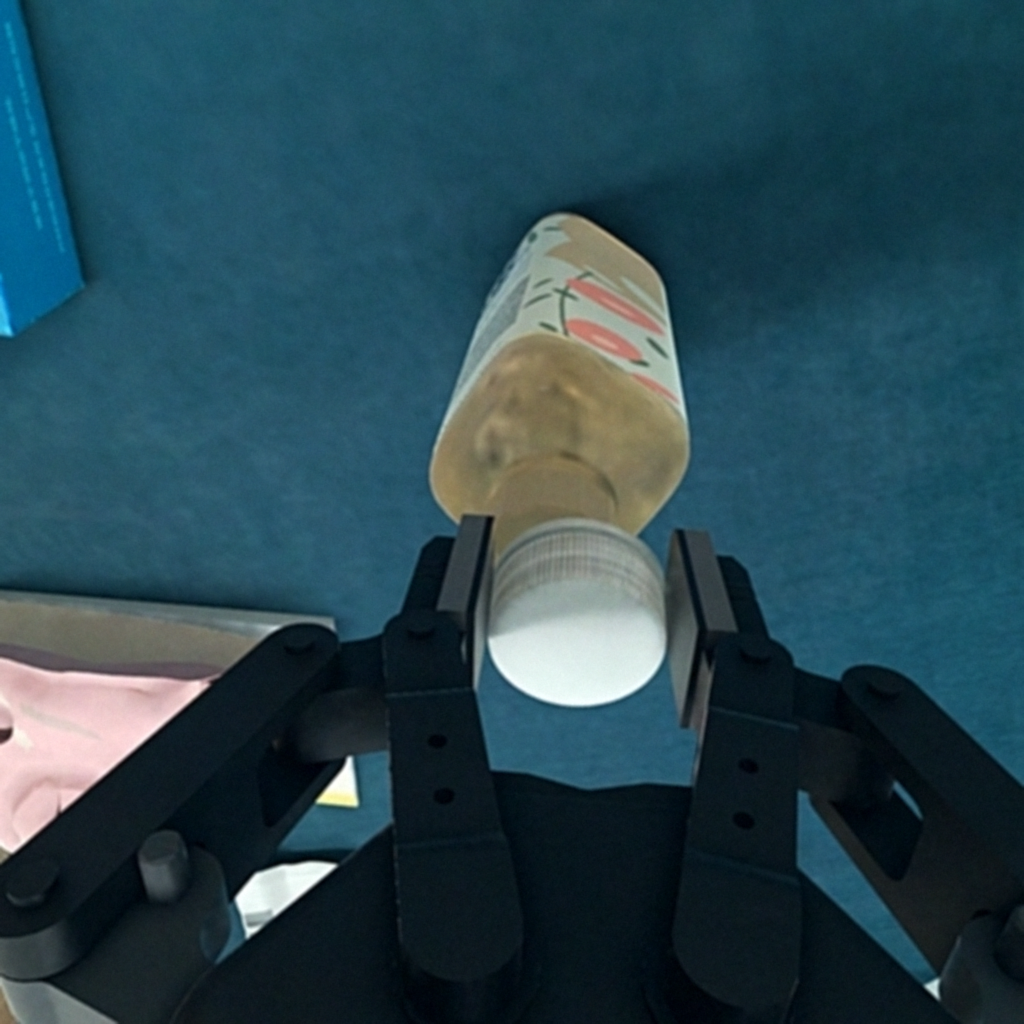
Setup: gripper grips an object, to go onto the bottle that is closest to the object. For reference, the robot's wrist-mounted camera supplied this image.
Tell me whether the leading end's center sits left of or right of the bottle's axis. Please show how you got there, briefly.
Leading end at x=577, y=587, bottle at x=546, y=565
Gap along the axis ≈ 2.9 mm
Pushed straight on, it lands at x=577, y=579
Its miss has a component of 31.8 px right
Scale that way ≈ 4.5 px/mm
Offset = 31.8 / 4.5 = 7.1 mm
Answer: right
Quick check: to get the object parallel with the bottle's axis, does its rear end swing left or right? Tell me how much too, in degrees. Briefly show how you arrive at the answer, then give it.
Leading end at x=577, y=587
10 mm back along its center line: x=576, y=618
If it were straight, that would be at x=575, y=616
The difference has a component of 1.1 px right
At about 4.77 px/mm, that's 1.1 / 4.77 = 0.2 mm
Its rear end leans asin(0.2 / 10) = 1° that way, so its leading end points left
Answer: 1° left
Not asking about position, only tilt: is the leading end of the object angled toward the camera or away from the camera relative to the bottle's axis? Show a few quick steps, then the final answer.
Leading end at x=577, y=587
10 mm back along its center line: x=576, y=618
If it were straight, that would be at x=575, y=616
The difference has a component of 1.3 px away from the camera
At about 3.67 px/mm, that's 1.3 / 3.67 = 0.4 mm
Its rear end leans asin(0.4 / 10) = 2° that way, so its leading end points toward the camera
Answer: toward
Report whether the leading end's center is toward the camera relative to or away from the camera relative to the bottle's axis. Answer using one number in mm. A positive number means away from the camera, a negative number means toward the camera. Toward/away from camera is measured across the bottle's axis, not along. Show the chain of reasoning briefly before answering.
Leading end at x=577, y=587, bottle at x=546, y=565
Gap along the axis ≈ 2.9 mm
Pushed straight on, it lands at x=577, y=579
Its miss has a component of 11.2 px away from the camera
Scale that way ≈ 3.6 px/mm
Offset = 11.2 / 3.6 = 3.1 mm
Answer: +3.1
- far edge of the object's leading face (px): x=571, y=650
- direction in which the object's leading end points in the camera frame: [0.07, -0.57, 0.82]
